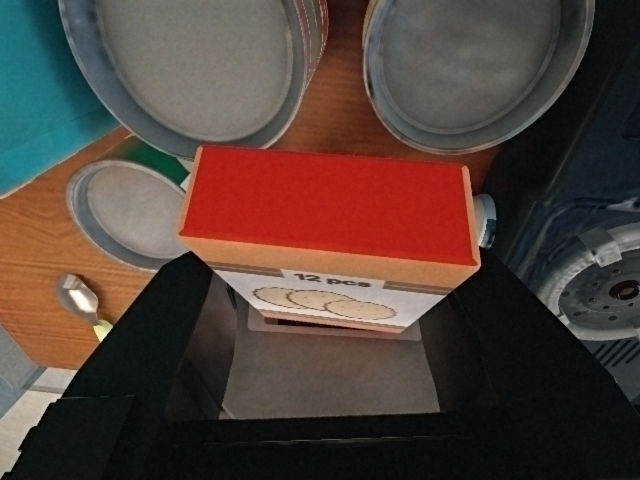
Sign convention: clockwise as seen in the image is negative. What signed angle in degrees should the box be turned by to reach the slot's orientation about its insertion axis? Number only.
4
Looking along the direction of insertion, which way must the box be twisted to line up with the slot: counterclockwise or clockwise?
counterclockwise
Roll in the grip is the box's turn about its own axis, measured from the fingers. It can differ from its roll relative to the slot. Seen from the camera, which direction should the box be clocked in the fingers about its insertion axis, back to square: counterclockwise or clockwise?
counterclockwise
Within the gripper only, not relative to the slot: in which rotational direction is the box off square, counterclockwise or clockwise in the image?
Clockwise
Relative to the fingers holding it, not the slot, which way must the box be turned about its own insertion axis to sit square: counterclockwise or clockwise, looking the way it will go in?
Counterclockwise
